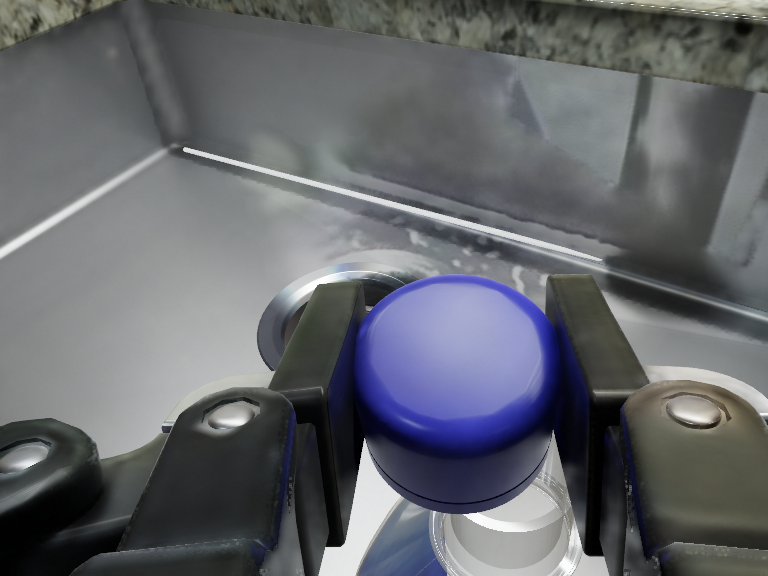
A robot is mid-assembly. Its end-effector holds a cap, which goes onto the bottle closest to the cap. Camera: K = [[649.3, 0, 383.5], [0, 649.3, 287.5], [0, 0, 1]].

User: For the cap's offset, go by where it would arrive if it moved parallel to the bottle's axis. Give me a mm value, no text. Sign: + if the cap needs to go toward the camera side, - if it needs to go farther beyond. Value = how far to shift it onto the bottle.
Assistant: -3

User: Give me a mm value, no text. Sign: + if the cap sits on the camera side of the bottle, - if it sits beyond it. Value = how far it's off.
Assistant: 3

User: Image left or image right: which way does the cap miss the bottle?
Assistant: Image left

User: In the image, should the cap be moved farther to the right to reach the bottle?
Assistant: Yes

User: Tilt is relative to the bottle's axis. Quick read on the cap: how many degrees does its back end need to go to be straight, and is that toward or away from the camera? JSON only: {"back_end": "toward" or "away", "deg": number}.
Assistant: {"back_end": "away", "deg": 8}

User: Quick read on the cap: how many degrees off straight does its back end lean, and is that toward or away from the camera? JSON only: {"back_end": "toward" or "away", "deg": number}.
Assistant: {"back_end": "toward", "deg": 8}
